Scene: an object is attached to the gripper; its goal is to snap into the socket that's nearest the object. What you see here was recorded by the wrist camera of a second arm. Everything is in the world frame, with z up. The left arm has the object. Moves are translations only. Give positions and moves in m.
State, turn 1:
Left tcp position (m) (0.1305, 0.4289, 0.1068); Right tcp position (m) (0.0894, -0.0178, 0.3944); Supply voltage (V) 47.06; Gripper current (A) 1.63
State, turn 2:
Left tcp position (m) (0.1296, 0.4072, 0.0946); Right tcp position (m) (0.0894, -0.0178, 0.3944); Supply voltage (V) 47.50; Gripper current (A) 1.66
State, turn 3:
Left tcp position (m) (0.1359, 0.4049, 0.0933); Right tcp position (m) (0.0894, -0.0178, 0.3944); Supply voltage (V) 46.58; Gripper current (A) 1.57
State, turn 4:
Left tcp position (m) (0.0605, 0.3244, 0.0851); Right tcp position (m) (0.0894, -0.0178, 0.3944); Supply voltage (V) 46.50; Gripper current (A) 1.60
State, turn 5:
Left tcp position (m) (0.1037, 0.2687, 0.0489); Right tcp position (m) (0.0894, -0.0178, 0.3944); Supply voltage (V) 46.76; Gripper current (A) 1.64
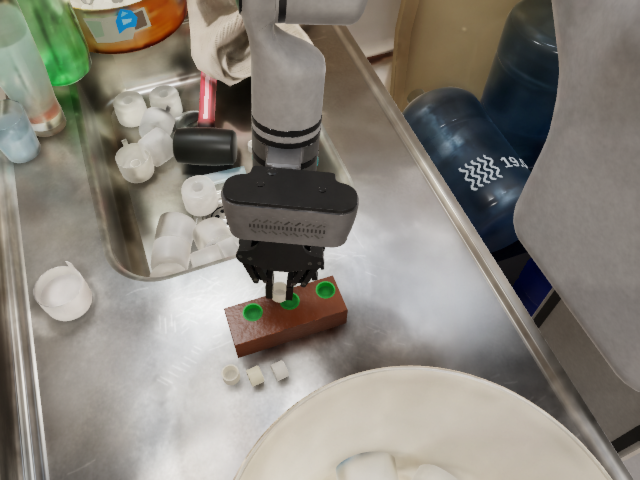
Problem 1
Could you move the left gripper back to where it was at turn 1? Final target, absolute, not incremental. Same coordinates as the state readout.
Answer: (0.1305, 0.4289, 0.1068)
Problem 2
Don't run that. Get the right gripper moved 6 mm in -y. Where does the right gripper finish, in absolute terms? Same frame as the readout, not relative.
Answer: (0.0894, -0.0238, 0.3944)
